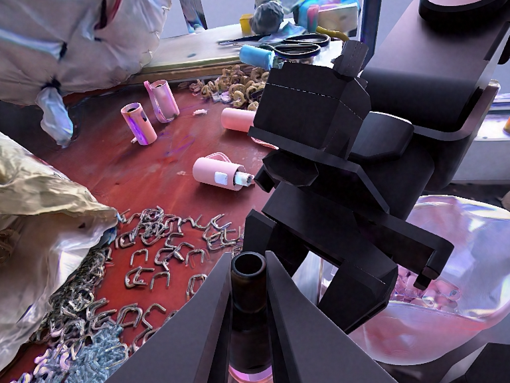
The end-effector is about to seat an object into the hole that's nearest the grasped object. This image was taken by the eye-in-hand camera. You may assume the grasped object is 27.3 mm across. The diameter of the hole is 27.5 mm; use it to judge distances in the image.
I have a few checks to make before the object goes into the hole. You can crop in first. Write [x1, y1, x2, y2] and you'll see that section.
[110, 173, 320, 383]
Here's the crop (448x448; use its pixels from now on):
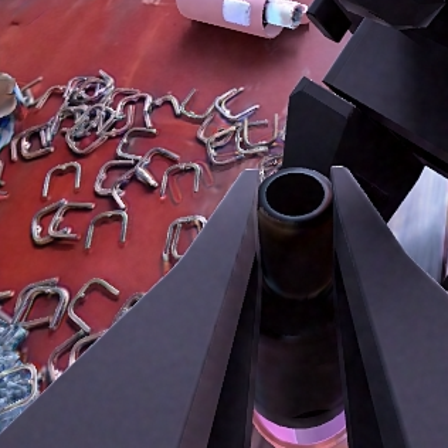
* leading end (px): (300, 364)
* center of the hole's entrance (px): (306, 370)
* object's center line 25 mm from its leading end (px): (298, 293)
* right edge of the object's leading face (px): (362, 366)
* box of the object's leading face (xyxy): [239, 308, 361, 431]
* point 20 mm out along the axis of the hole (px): (289, 343)
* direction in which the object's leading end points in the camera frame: [0.01, 0.86, 0.51]
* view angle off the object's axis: 29.7 degrees
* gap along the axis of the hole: 5.1 mm
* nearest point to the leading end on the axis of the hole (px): (302, 364)
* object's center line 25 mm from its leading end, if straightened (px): (276, 326)
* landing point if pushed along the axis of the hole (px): (304, 370)
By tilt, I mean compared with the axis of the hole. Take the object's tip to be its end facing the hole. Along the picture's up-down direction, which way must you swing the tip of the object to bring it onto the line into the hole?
Upward
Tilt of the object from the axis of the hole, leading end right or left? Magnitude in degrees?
9.1 degrees left
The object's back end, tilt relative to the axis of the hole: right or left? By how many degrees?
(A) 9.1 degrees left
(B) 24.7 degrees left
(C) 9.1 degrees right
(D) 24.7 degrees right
C
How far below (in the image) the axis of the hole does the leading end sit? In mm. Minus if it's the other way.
0.0
